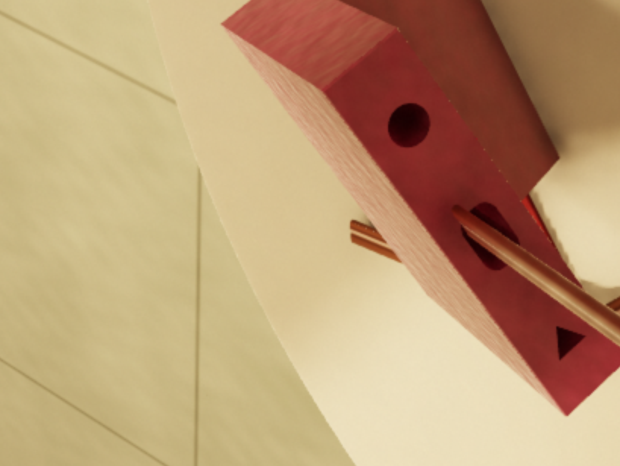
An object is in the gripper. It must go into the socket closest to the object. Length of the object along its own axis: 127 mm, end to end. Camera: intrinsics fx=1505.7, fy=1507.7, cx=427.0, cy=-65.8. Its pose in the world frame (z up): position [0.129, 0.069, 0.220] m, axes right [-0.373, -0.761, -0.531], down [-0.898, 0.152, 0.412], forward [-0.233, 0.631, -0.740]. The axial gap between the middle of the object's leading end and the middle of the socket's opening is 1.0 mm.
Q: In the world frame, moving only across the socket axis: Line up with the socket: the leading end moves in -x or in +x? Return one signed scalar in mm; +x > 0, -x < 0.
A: -4

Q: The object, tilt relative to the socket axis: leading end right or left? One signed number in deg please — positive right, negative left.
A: 5

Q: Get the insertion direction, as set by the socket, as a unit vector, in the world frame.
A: [0.02, 0.85, -0.53]

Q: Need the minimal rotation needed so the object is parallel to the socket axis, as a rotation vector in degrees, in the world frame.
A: [3, -3, -5]

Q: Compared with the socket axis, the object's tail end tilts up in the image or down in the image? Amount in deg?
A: up, 4°

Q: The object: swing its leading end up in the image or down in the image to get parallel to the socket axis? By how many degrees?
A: up, 4°

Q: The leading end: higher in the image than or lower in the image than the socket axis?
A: higher

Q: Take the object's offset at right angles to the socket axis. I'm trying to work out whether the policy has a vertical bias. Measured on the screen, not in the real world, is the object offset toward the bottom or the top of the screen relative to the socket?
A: Top

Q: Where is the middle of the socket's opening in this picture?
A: (490, 236)

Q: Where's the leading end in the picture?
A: (465, 221)

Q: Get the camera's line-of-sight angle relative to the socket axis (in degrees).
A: 30°

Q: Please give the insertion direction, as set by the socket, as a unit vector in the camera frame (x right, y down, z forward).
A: [-0.37, -0.11, 0.92]

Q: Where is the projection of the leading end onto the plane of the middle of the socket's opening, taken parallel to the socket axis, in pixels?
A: (463, 219)
